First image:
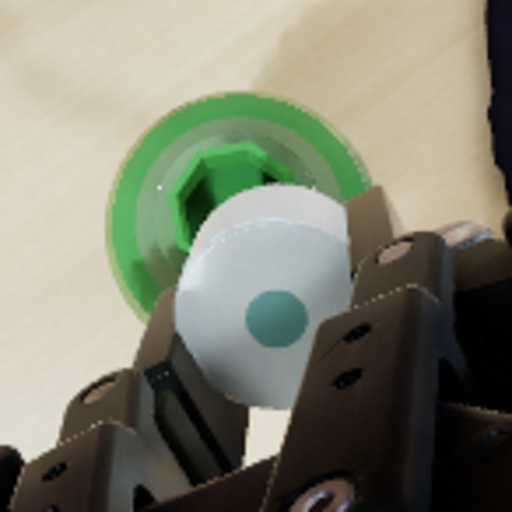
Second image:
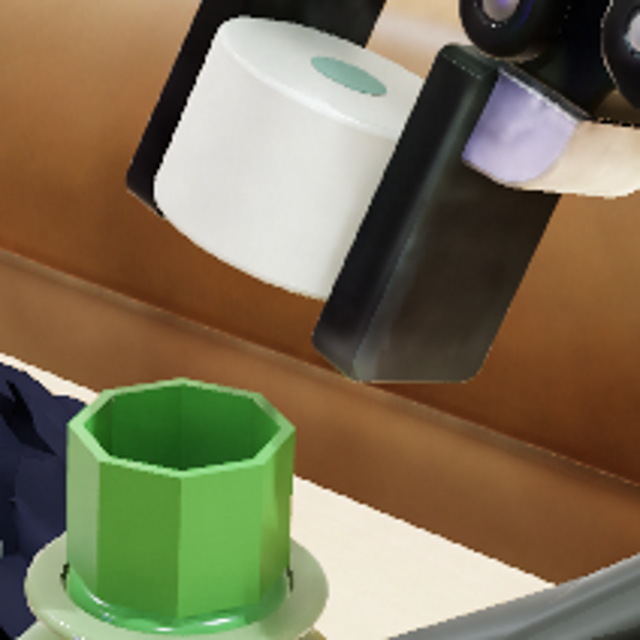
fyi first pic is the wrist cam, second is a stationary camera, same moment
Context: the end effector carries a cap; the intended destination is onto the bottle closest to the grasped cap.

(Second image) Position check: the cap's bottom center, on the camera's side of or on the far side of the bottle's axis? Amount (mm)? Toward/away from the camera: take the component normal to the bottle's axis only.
far side, 11 mm
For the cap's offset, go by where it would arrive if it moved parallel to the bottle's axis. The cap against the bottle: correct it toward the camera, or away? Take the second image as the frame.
toward the camera
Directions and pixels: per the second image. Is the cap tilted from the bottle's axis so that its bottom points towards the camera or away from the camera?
towards
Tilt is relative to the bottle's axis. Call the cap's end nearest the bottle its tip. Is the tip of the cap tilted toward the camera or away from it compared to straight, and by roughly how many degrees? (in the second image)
Toward the camera, 2°
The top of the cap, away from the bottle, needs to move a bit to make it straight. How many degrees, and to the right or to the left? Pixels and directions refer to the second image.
20° to the left
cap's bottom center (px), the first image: (281, 272)
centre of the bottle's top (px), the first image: (235, 208)
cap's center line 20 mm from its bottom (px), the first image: (276, 317)
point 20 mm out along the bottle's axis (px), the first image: (231, 198)
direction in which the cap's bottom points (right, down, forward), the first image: [0.05, -0.33, 0.94]
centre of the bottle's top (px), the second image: (181, 426)
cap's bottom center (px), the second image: (276, 240)
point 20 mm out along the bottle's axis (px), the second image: (186, 257)
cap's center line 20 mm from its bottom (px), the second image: (346, 81)
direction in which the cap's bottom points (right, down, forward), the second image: [-0.39, 0.88, 0.28]
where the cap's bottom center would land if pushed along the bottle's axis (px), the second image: (271, 388)
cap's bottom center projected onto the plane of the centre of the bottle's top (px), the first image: (279, 274)
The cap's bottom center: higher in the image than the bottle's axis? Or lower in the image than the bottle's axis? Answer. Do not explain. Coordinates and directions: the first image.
lower
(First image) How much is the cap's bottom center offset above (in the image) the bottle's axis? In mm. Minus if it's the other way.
-12
